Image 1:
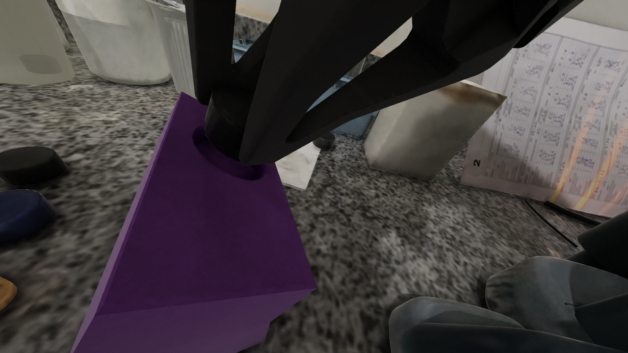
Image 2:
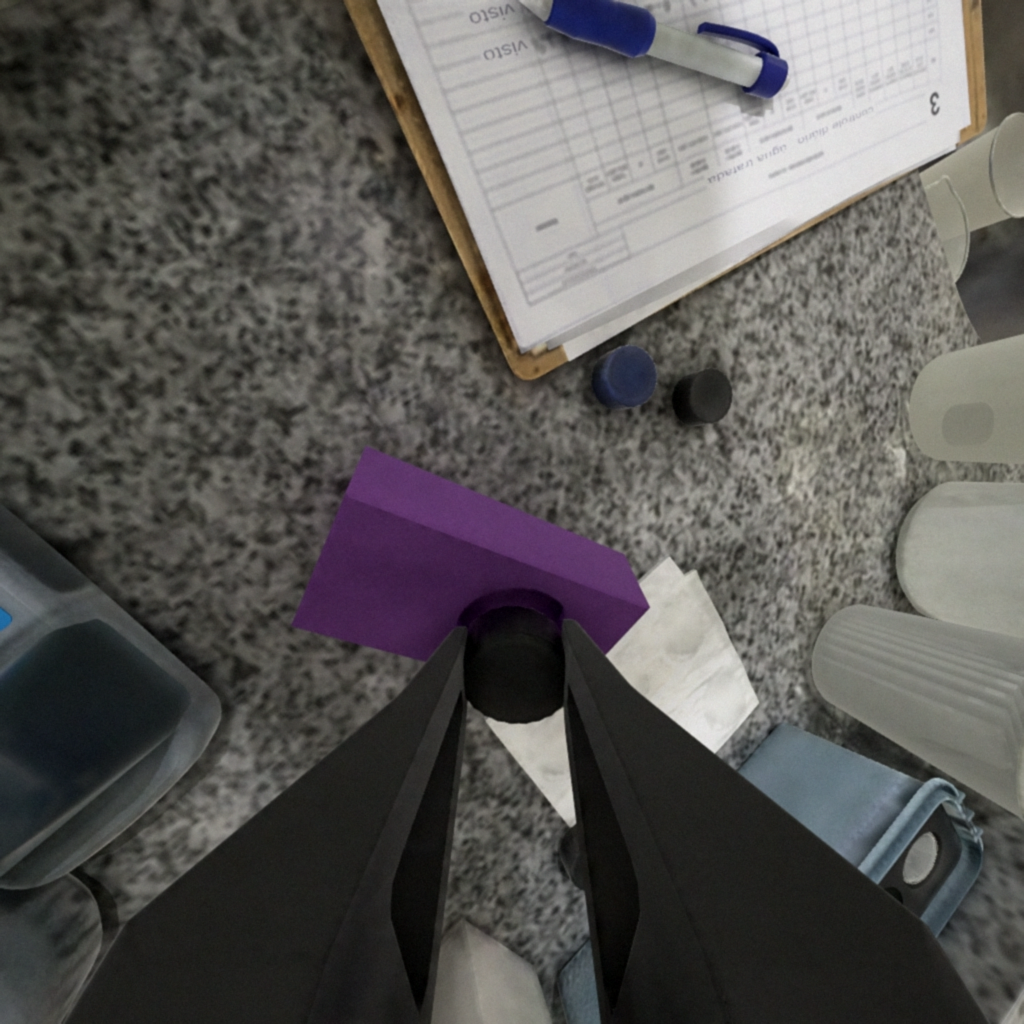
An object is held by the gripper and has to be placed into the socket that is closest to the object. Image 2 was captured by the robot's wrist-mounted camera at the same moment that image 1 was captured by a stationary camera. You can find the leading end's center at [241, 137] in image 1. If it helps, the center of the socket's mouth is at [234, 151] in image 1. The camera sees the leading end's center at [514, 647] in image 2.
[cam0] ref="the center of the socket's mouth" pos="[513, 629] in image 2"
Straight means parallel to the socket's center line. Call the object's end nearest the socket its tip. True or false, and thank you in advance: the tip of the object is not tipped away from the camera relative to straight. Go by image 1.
False
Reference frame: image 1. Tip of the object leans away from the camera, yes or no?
Yes
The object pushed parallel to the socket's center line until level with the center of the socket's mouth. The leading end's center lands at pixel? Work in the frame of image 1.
[231, 152]
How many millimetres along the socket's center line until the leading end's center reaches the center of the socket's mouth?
7.7 mm
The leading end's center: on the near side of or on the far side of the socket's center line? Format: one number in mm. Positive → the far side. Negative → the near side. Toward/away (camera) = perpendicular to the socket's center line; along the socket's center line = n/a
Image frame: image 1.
-1.5
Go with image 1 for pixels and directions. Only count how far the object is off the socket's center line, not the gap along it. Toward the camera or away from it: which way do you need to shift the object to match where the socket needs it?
Away
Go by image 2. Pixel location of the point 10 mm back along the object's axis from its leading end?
[514, 674]
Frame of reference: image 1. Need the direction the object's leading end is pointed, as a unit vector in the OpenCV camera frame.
[-0.59, 0.58, 0.56]
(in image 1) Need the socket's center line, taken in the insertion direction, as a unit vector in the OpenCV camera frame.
[-0.65, 0.68, 0.34]
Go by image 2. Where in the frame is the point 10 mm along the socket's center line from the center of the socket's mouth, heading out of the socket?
[516, 658]
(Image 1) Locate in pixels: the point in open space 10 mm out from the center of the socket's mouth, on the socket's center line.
[247, 133]
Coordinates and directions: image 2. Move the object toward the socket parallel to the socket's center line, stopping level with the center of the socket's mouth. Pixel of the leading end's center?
[511, 625]
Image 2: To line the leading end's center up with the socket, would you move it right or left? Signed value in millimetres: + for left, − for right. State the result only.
-0.3
